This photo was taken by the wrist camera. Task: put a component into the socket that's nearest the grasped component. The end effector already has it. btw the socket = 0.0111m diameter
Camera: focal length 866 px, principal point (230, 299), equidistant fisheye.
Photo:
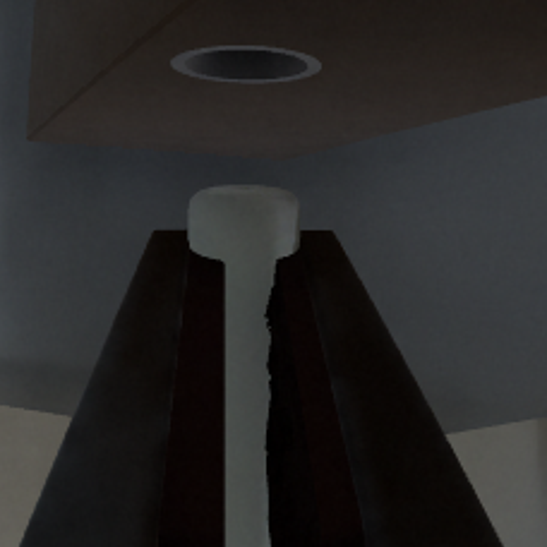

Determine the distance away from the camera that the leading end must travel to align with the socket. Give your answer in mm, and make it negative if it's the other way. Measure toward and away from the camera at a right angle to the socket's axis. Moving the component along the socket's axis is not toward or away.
2.0
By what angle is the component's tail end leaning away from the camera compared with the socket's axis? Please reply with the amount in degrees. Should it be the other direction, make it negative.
12
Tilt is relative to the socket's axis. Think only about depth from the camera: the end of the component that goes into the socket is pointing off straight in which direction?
Toward the camera
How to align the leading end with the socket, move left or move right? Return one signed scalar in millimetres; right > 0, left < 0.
-0.1
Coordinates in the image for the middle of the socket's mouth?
(246, 65)
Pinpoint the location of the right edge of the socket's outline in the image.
(308, 67)
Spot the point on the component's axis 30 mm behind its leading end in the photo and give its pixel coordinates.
(241, 504)
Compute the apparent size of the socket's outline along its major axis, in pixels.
124 px
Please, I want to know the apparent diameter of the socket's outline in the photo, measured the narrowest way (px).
30 px
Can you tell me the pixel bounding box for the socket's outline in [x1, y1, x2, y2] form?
[184, 49, 308, 79]
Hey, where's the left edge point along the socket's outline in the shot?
(184, 64)
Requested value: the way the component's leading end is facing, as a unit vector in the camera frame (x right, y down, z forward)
[0.00, -0.97, -0.23]
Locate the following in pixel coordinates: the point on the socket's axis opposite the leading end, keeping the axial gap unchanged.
(243, 191)
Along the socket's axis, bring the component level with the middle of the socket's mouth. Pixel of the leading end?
(247, 60)
